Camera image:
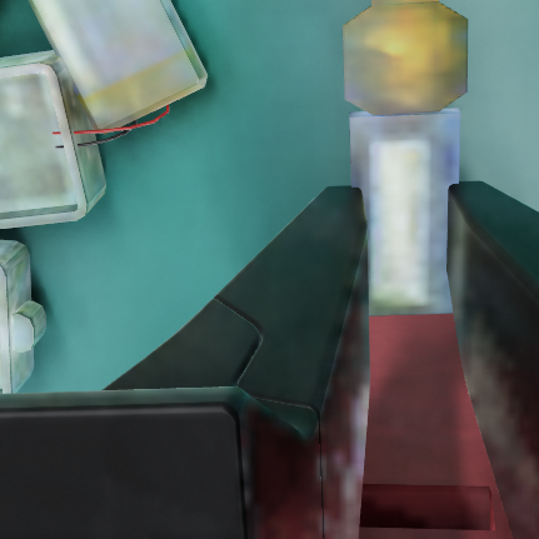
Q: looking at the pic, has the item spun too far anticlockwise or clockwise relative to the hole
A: anticlockwise

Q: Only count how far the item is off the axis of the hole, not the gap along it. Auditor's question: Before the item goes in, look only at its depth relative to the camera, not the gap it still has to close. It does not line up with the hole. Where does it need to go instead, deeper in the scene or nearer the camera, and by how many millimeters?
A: Nearer the camera, 12 mm

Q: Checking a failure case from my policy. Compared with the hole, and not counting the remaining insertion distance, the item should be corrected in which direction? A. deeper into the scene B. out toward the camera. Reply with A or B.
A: B

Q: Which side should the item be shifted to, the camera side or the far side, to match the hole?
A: The camera side, 12 mm.

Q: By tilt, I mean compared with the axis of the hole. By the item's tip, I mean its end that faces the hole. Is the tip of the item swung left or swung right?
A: It's swung left.

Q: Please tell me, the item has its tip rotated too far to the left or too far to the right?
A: Too far to the left.

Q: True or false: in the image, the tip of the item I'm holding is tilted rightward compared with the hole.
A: False

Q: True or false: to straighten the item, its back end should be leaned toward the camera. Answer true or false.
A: false
